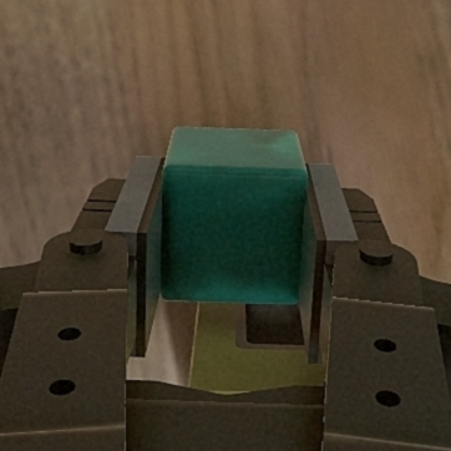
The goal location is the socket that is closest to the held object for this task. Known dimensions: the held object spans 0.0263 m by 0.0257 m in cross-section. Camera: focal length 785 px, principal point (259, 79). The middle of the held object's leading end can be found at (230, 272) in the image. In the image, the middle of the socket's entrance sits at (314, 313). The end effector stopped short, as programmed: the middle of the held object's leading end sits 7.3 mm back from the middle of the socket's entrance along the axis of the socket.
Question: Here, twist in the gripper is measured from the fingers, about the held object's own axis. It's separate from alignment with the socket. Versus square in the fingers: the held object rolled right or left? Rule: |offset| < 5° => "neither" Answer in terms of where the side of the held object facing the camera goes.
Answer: neither
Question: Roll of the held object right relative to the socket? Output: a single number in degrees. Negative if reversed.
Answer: +1
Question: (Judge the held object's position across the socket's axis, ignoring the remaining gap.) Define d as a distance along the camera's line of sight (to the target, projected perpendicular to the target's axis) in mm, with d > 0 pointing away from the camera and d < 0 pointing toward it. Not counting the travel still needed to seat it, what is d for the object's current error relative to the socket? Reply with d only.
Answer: 0.9
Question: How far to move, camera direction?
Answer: 0.9 mm toward the camera.
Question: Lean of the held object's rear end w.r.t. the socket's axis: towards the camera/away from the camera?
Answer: Towards
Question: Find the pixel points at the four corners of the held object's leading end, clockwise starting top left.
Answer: (169, 242), (290, 246), (300, 307), (159, 303)
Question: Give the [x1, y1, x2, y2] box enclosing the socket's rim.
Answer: [244, 285, 397, 347]
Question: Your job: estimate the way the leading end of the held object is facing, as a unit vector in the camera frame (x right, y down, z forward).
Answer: [-0.05, 0.97, 0.24]
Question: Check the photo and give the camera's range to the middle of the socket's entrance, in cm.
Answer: 16.5 cm
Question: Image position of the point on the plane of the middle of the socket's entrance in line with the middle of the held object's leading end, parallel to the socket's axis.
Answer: (229, 307)
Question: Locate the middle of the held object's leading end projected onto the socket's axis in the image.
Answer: (316, 278)
